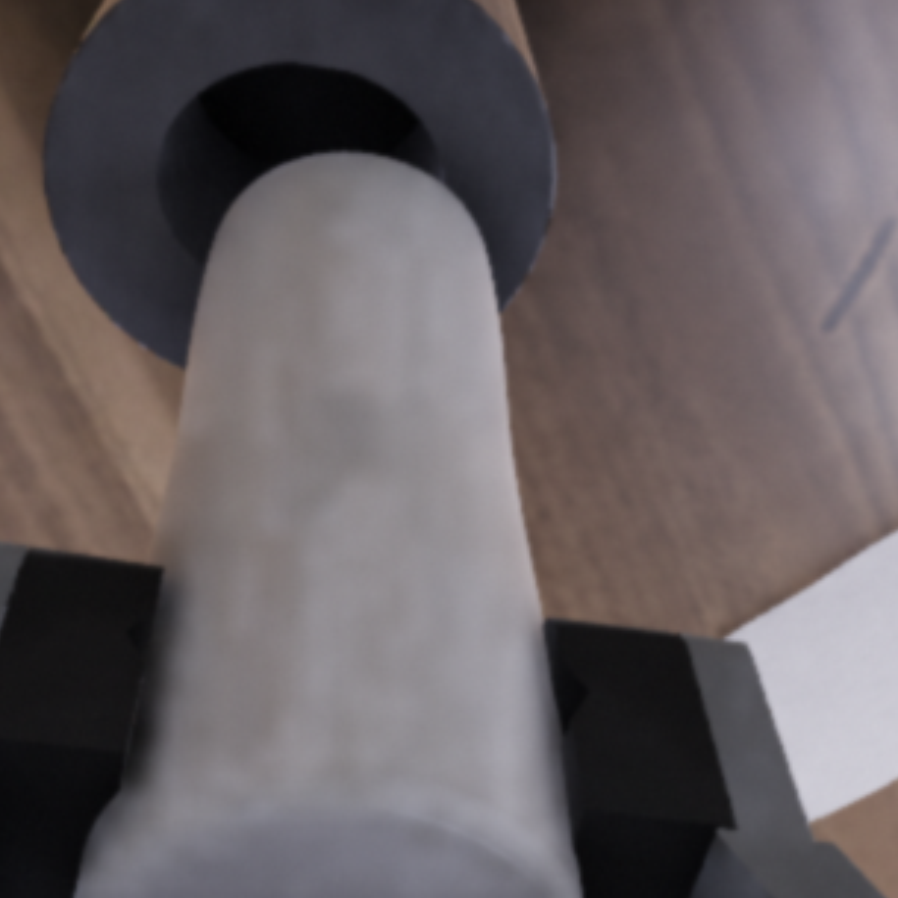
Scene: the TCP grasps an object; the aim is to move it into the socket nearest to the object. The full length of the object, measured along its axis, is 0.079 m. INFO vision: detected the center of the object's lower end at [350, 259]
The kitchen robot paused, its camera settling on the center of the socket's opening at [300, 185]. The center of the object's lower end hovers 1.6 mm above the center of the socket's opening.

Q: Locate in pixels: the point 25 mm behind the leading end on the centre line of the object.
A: [345, 396]
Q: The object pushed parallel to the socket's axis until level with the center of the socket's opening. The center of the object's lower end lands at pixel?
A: [350, 252]
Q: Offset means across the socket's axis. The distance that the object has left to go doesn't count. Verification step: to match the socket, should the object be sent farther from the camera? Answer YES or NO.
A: NO
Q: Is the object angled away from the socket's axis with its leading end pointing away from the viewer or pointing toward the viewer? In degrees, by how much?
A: 1.3° toward
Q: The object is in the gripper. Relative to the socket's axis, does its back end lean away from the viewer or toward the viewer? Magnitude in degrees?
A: 1.3° away
